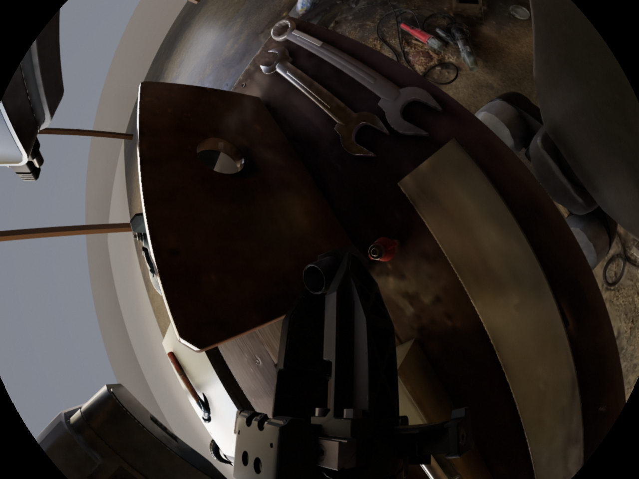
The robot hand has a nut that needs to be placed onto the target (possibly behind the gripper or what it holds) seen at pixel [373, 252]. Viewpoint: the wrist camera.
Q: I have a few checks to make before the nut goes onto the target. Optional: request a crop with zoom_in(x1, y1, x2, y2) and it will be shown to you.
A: zoom_in(290, 220, 390, 320)
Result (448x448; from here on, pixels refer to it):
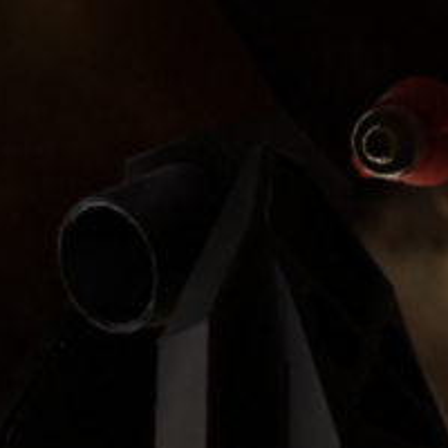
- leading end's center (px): (270, 208)
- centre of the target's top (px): (375, 145)
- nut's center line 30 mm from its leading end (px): (106, 266)
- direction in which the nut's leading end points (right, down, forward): [0.66, -0.11, 0.74]
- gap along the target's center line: 33.4 mm
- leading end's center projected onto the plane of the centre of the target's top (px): (371, 172)
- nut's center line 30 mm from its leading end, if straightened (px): (133, 256)
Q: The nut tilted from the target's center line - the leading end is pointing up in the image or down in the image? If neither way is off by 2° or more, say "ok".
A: ok
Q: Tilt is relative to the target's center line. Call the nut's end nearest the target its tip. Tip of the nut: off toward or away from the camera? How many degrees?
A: Toward, 7°
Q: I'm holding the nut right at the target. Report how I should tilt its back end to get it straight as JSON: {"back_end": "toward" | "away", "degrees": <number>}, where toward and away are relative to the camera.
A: {"back_end": "toward", "degrees": 7}
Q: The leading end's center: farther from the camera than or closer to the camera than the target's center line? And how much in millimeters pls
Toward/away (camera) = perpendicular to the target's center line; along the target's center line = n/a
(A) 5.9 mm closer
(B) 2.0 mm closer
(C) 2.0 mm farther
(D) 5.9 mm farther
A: C
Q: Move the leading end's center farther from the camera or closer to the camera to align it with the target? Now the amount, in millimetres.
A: closer, 2.0 mm
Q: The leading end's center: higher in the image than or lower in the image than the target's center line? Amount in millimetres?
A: lower, 3.7 mm
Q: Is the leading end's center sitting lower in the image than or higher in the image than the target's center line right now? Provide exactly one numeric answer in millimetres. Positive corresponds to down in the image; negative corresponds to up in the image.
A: 3.7
